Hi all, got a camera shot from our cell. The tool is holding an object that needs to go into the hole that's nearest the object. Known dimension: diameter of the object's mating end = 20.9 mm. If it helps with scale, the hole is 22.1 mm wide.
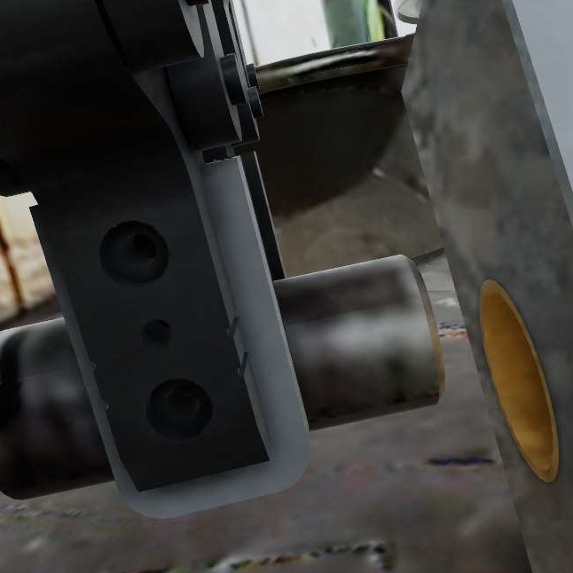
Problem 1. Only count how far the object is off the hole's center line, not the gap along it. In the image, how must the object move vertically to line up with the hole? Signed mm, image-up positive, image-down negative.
-8.9 mm
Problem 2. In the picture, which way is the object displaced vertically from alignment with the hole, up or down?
Up
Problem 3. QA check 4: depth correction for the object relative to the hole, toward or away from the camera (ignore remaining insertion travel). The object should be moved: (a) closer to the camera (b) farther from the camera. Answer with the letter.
a
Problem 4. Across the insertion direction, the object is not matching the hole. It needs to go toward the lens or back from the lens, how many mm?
Toward the lens, 8.1 mm.
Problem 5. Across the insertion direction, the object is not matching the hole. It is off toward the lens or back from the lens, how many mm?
Back from the lens, 8.1 mm.
